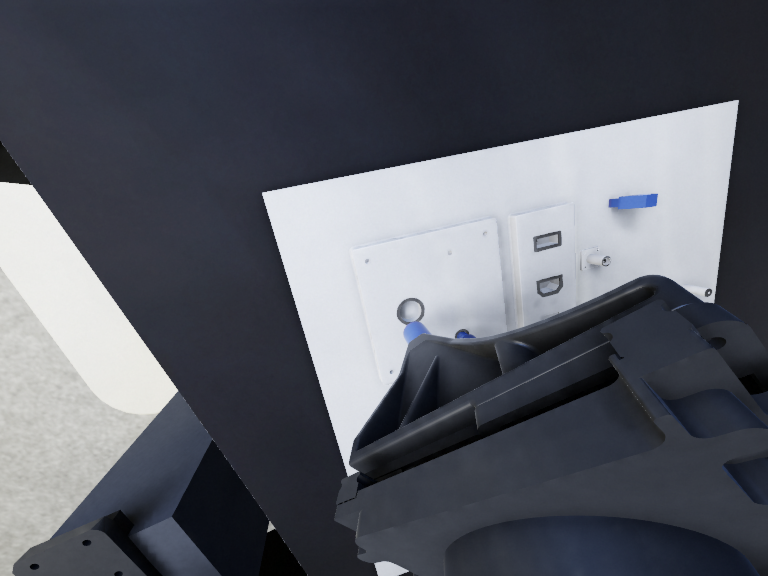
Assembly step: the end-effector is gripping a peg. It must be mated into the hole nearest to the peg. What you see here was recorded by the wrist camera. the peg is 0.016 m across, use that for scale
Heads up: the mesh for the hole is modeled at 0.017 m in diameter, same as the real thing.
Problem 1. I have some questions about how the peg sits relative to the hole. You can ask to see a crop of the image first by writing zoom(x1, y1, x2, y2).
zoom(350, 280, 450, 380)
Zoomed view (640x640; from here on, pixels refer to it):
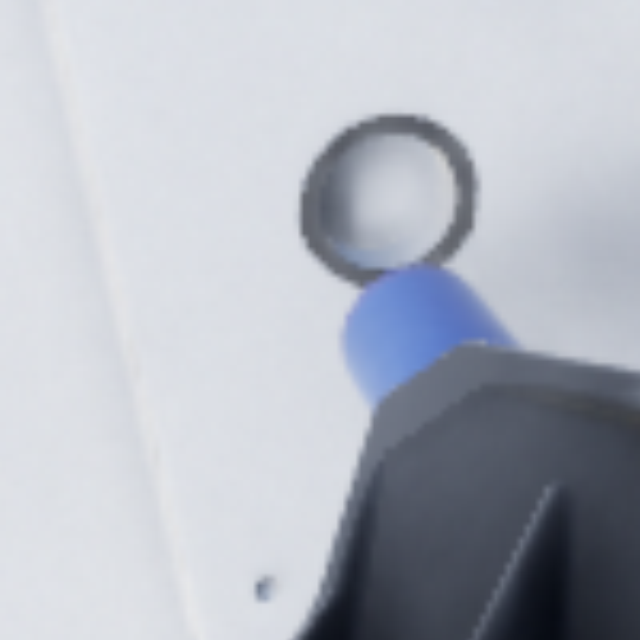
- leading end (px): (414, 336)
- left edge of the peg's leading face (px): (339, 341)
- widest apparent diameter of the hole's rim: 145 px
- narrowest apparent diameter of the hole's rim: 133 px
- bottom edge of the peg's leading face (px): (412, 407)
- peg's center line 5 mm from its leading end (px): (427, 354)
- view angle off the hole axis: 24 degrees
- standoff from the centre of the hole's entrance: 0.027 m
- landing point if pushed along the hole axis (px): (350, 248)
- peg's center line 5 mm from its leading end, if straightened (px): (428, 355)

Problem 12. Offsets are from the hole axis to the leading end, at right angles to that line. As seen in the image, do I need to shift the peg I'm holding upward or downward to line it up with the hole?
upward

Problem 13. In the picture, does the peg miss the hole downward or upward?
It misses downward in the picture.

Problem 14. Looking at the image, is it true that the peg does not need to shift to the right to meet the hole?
No

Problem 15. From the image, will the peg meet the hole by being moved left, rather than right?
No
